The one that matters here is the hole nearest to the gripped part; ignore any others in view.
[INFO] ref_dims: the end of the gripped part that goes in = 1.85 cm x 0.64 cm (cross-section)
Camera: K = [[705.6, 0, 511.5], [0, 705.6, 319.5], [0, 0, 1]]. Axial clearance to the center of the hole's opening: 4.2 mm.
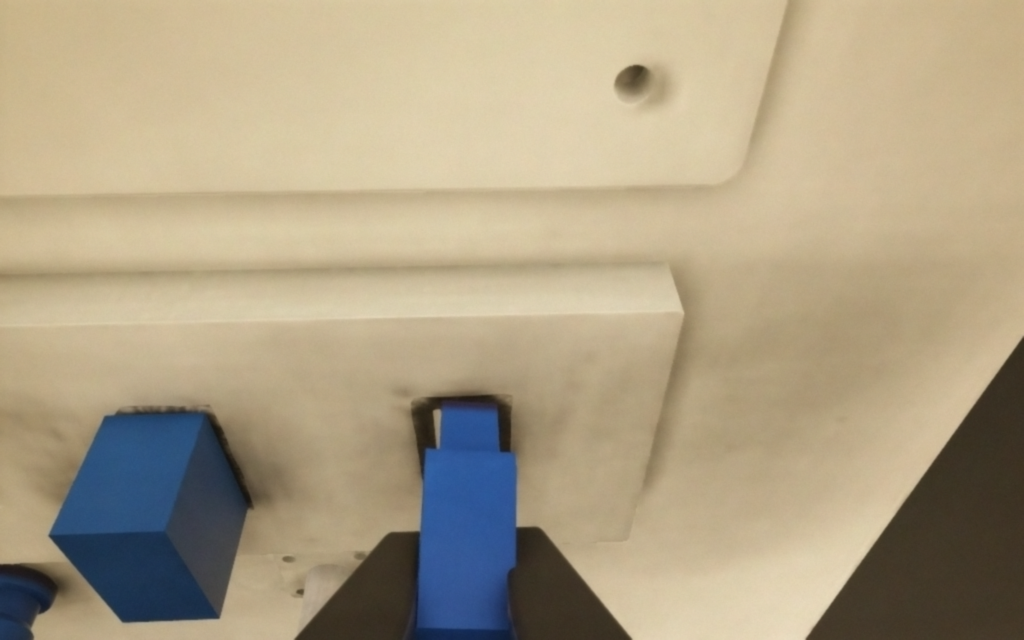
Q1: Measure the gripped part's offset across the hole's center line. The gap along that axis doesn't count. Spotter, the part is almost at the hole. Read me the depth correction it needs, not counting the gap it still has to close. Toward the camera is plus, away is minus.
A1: -4.7 mm
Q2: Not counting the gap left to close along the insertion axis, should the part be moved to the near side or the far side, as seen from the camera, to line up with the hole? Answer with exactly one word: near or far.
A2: far
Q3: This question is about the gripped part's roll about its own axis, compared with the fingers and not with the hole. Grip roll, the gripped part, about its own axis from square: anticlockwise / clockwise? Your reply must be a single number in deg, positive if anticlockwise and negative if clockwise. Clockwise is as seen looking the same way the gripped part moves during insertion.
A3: -6
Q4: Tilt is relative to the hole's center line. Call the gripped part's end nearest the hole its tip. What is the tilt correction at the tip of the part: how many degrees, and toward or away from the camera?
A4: 12° toward the camera
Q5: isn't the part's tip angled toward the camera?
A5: no
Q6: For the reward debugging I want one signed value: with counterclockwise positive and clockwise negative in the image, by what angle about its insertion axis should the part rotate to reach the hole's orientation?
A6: 6°
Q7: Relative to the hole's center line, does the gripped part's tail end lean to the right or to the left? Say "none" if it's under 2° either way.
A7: none
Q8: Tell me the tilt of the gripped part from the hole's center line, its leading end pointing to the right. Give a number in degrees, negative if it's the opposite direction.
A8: 0
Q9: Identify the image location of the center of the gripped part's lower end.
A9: (463, 461)
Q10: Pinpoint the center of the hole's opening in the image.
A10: (464, 455)
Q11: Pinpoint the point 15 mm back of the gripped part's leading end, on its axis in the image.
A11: (462, 559)
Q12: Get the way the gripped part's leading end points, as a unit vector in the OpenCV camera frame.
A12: [-0.05, -0.52, 0.85]
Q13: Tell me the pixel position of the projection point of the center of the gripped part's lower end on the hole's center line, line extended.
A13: (464, 482)
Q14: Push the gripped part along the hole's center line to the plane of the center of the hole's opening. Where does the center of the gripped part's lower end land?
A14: (463, 433)
